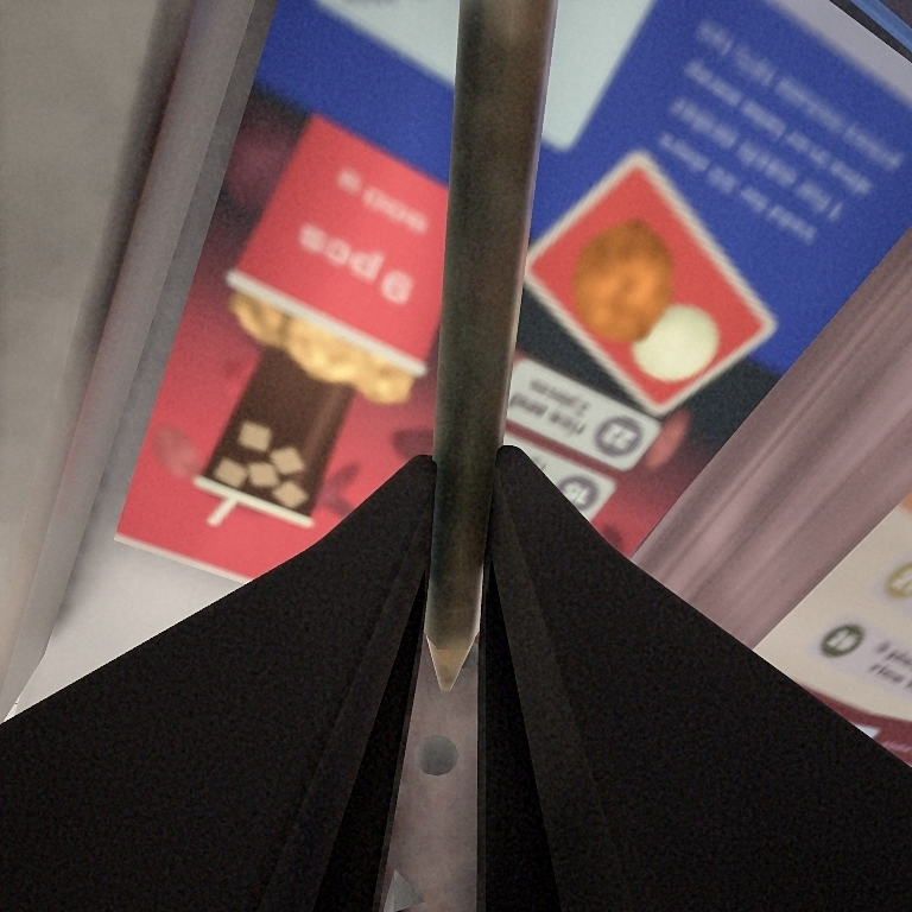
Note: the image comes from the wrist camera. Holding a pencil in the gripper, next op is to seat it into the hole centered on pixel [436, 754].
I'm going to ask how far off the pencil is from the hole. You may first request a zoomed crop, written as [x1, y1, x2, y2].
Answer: [320, 580, 570, 830]
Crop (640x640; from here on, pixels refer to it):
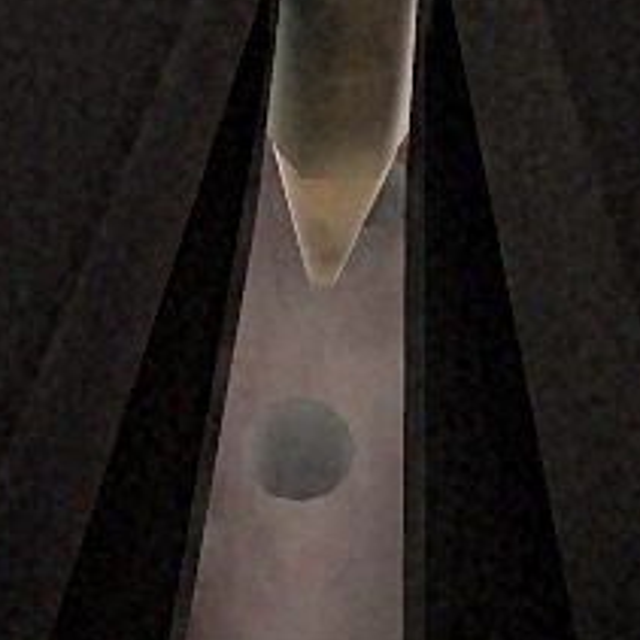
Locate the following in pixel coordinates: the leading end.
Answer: (318, 314)
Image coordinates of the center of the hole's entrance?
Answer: (298, 447)
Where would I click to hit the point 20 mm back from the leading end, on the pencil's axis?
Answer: (340, 77)
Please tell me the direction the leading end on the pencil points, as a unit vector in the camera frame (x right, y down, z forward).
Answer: [-0.07, 0.84, 0.53]
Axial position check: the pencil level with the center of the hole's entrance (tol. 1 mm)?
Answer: yes
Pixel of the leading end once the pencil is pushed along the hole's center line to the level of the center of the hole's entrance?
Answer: (318, 318)
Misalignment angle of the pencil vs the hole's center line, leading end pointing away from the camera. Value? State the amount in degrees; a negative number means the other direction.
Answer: -2
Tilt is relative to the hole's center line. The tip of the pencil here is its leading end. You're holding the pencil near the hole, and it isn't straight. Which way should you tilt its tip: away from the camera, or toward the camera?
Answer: away
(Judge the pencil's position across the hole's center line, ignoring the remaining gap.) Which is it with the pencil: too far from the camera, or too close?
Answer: Too far from the camera, 8.7 mm.
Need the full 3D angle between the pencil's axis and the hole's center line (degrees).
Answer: 2°
